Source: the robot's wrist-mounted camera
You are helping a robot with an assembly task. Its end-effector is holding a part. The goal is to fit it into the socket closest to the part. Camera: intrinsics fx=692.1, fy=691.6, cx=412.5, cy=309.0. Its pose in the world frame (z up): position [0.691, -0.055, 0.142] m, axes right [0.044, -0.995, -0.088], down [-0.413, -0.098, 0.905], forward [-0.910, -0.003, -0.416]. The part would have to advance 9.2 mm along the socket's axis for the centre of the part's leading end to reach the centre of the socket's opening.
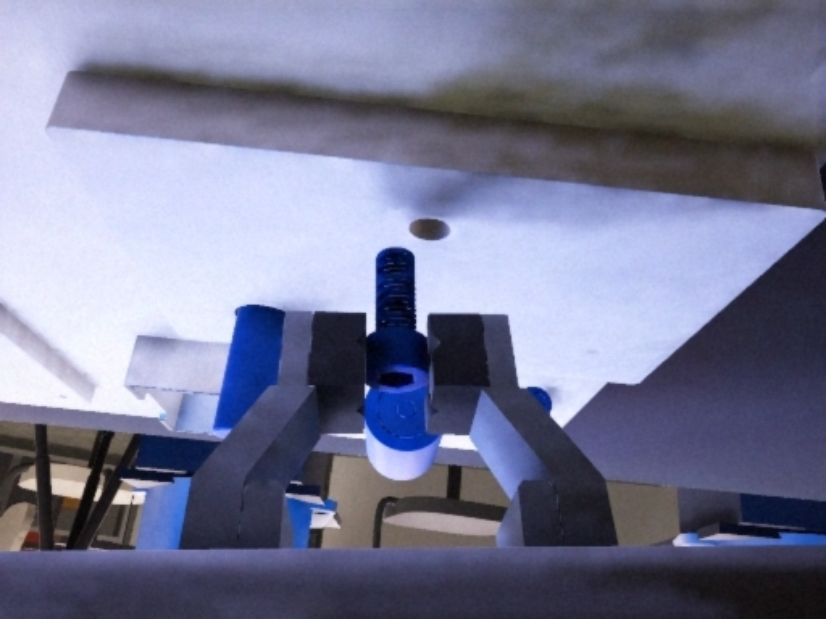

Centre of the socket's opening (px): (429, 230)
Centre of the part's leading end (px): (395, 256)
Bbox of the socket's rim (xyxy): [409, 218, 450, 240]
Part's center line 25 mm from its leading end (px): (396, 365)
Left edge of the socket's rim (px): (409, 227)
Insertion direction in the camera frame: [0.09, -0.91, 0.42]
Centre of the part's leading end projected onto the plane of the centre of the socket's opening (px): (399, 218)

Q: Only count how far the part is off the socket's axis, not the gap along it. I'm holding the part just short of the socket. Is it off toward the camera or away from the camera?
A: It's off toward the camera.

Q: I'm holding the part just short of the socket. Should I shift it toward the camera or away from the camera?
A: I should shift it away from the camera.

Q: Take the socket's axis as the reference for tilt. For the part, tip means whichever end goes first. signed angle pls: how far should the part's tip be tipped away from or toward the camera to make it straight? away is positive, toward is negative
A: -7°

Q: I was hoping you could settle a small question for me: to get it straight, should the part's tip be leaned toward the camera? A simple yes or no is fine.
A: Yes

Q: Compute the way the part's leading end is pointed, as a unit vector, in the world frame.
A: [-0.12, 0.10, -0.99]

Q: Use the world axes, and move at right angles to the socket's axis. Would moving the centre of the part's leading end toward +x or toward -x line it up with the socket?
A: -x

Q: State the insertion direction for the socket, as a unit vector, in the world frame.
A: [0.00, 0.00, -1.00]

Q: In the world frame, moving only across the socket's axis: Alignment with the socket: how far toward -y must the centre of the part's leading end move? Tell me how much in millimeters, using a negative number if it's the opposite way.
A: 6.7

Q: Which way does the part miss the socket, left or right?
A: left

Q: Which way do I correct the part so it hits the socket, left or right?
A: right
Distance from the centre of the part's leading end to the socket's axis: 7.5 mm
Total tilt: 9 degrees
